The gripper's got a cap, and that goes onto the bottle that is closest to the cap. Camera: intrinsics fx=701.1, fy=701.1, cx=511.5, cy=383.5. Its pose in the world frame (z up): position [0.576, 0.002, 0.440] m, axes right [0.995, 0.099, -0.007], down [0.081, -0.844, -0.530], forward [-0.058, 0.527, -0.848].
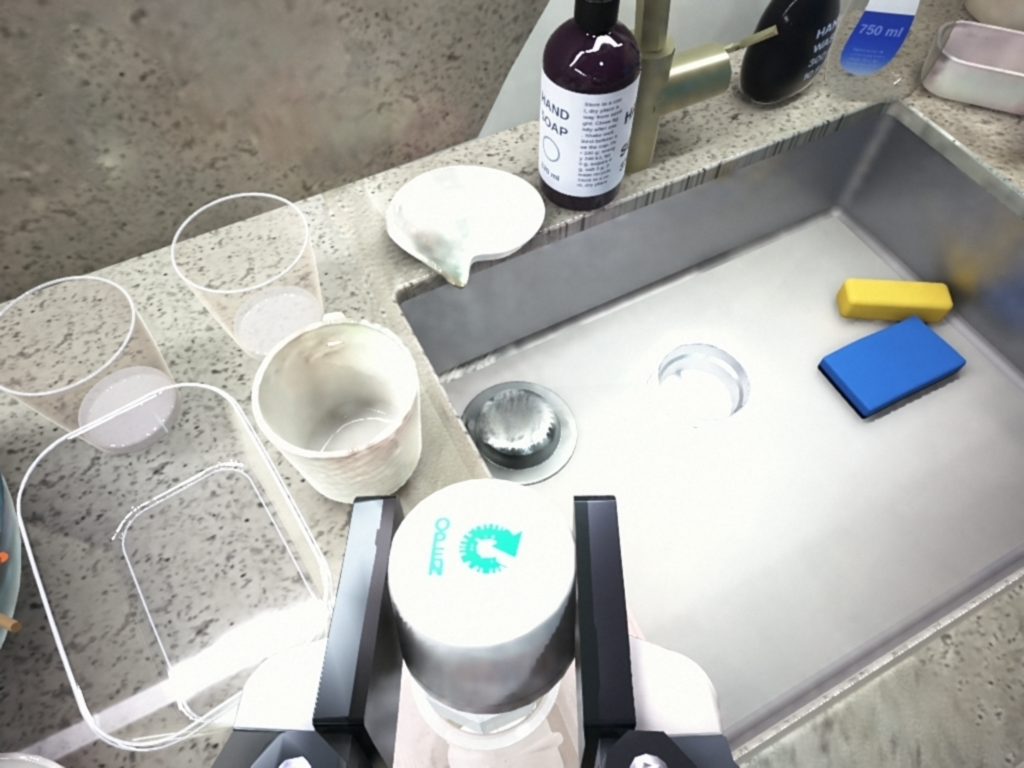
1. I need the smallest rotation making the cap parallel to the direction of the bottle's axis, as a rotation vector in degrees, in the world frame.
[12, 3, 0]

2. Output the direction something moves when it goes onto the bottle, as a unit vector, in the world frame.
[0.00, 0.00, -1.00]

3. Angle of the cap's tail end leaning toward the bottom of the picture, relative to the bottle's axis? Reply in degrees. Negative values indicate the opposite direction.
-12

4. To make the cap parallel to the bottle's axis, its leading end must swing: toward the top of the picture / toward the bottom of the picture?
Up

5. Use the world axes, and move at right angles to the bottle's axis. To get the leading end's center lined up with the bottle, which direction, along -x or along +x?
-x

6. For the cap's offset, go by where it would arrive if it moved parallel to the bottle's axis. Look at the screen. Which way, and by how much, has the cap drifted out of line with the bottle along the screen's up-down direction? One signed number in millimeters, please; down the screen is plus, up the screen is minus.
-2 mm

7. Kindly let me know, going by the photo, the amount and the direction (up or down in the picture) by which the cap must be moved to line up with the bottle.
Down, 2 mm

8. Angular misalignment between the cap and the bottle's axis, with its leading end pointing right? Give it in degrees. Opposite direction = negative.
1

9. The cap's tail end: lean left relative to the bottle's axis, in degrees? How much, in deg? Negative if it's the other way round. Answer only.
1

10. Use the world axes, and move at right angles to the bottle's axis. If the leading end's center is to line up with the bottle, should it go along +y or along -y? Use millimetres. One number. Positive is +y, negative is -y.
-2
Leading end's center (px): (490, 621)
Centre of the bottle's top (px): (481, 643)
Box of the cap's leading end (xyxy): [398, 541, 581, 715]
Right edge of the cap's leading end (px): (581, 620)
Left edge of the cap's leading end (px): (399, 622)
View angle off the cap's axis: 25°

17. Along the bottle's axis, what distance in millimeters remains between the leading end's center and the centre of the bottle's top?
Can't tell exactly from nearly end-on: about 0 to 13 mm. A look from the side would settle it.
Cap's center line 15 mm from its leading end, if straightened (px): (487, 598)
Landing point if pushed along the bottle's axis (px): (491, 631)
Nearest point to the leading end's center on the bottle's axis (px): (479, 633)
